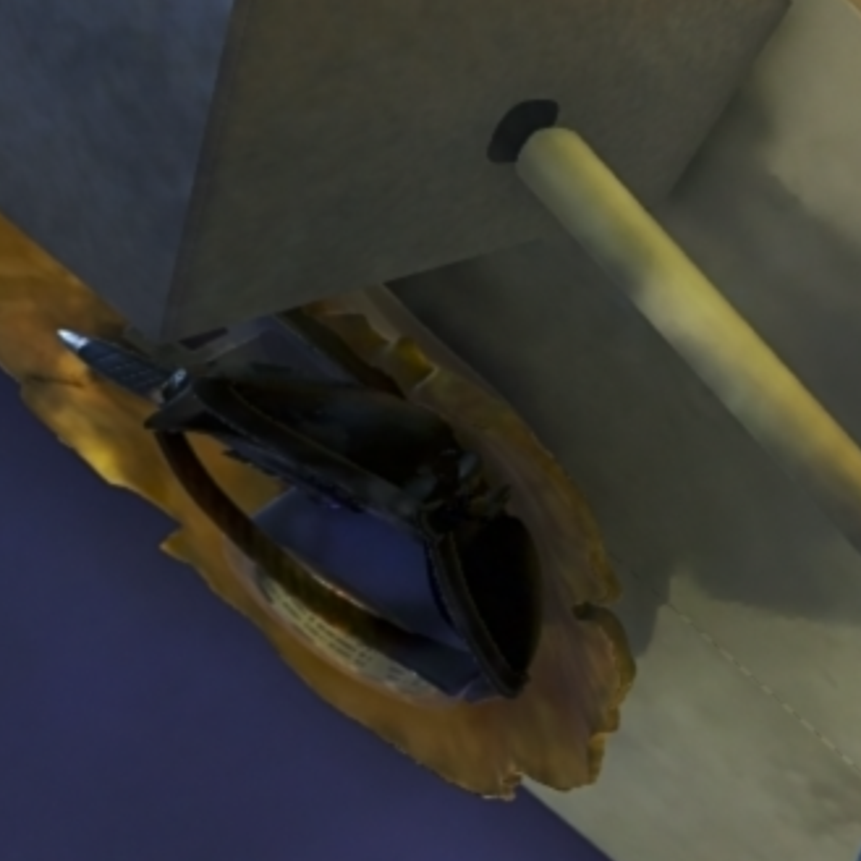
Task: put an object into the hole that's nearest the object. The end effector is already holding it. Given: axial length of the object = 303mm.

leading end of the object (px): (543, 149)
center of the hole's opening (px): (524, 131)
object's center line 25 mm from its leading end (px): (642, 258)
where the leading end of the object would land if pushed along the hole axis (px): (517, 126)
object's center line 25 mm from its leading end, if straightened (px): (658, 252)

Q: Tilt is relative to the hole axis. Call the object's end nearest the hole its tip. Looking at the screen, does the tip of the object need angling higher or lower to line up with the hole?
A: Lower

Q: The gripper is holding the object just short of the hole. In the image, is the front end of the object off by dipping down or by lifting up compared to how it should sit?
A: up

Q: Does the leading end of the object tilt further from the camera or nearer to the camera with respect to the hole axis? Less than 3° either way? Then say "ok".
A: further

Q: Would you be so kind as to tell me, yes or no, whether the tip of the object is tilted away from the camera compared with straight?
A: Yes

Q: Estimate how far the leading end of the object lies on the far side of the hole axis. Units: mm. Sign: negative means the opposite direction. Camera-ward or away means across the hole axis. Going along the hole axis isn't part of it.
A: -2

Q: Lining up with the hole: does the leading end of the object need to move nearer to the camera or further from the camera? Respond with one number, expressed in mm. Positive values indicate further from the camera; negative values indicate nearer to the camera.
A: 2
